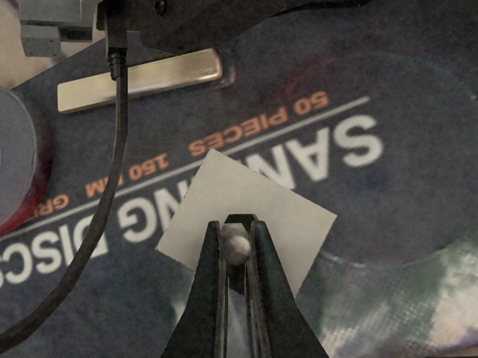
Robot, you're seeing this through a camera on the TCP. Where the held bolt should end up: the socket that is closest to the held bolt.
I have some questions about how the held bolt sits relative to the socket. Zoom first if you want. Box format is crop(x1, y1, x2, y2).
crop(170, 190, 290, 310)
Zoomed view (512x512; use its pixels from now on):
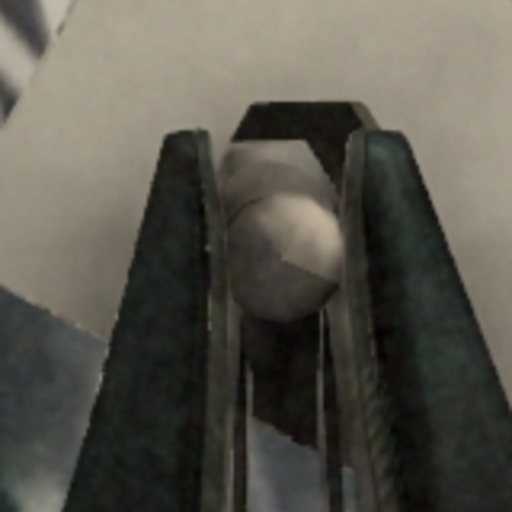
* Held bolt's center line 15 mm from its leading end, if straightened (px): (277, 218)
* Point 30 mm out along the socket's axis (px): (345, 224)
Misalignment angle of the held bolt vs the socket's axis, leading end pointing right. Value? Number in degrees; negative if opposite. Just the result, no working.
0
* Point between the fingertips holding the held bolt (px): (271, 191)
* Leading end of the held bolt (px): (267, 204)
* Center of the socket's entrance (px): (311, 196)
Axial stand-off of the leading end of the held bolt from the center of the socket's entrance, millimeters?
Unclear from nearly end-on: about 0 to 12 mm. A side view would settle it.
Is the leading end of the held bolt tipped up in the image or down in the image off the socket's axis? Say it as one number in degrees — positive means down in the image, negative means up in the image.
-5
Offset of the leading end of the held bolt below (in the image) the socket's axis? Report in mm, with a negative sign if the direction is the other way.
1
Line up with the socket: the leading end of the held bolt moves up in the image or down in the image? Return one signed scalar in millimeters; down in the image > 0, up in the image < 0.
-1
